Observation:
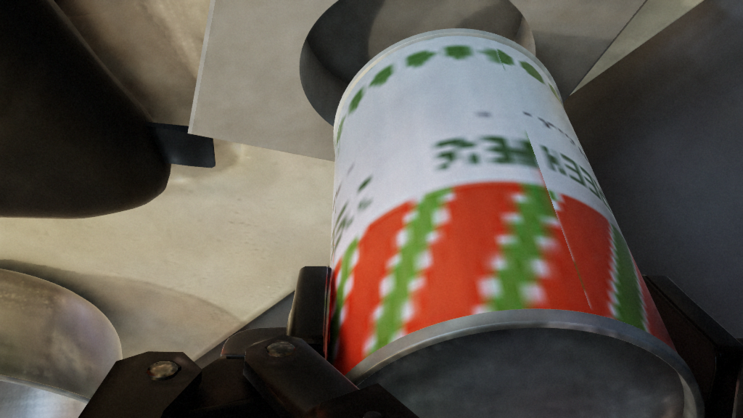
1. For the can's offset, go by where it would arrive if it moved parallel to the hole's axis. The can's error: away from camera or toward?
Away from the camera.

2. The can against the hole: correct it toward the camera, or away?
toward the camera

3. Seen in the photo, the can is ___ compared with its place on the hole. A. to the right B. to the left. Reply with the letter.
A

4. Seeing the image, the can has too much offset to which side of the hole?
The right

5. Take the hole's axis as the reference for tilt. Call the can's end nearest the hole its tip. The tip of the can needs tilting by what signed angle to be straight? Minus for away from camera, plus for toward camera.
+16.5°

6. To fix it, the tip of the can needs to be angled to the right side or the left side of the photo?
It needs to be angled to the right side.

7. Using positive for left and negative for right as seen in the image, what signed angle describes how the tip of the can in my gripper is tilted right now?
2.0°

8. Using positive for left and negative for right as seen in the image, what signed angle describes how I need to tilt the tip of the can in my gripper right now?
-2.0°
